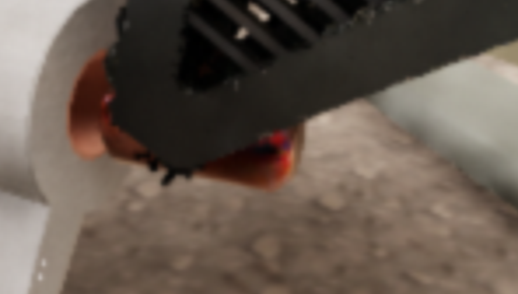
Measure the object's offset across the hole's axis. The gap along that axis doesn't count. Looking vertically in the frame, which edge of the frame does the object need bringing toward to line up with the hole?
The top edge
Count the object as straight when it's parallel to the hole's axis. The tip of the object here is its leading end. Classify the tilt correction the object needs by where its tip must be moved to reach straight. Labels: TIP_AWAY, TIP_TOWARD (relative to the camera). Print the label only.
TIP_AWAY
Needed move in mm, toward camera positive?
3.5 mm
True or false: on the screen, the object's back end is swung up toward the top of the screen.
True
